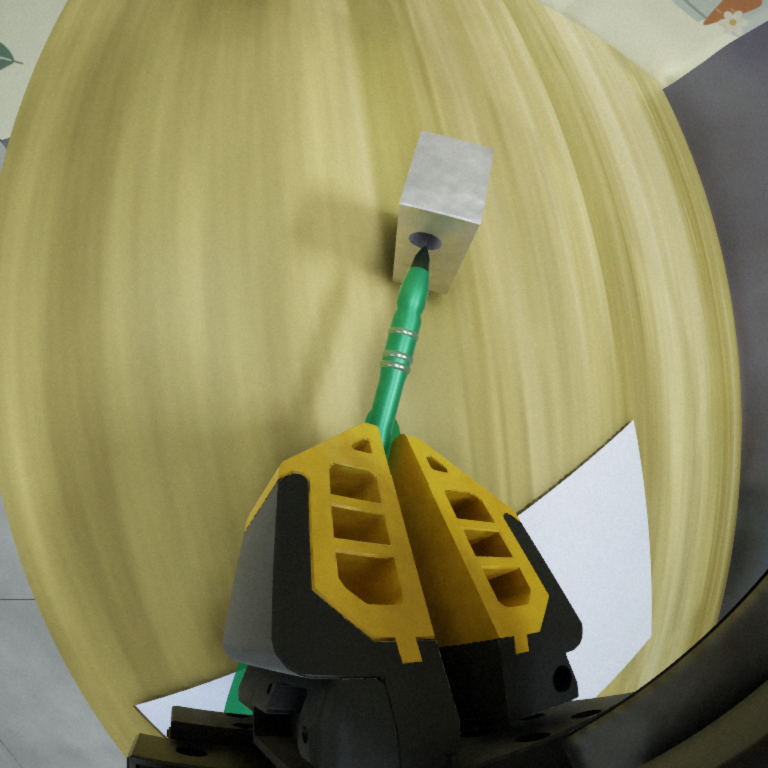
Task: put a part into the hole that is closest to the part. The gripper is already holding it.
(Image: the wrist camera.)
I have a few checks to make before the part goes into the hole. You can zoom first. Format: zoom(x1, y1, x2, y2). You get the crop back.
zoom(350, 190, 490, 330)
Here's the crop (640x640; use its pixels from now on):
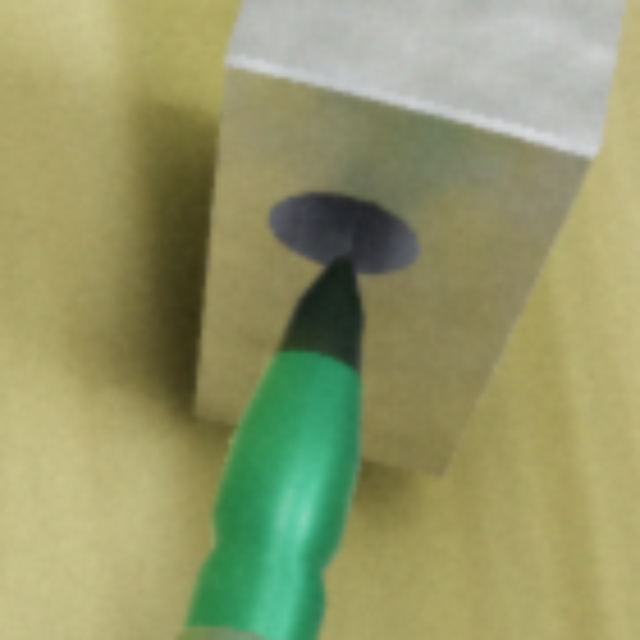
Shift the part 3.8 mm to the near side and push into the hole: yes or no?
Yes. It's already straight, so go ahead.
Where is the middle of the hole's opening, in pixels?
(343,234)
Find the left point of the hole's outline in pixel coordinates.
(267,215)
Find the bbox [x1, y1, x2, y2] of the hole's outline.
[267, 192, 420, 273]
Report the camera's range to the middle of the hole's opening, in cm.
12.3 cm
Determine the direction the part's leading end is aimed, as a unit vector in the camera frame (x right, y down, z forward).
[0.24, -0.96, 0.14]
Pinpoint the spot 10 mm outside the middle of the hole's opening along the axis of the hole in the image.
(311,362)
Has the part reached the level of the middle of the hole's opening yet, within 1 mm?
yes
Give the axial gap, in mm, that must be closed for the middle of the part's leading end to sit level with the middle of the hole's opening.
0.1 mm
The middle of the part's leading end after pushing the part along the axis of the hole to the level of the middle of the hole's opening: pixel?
(342,261)
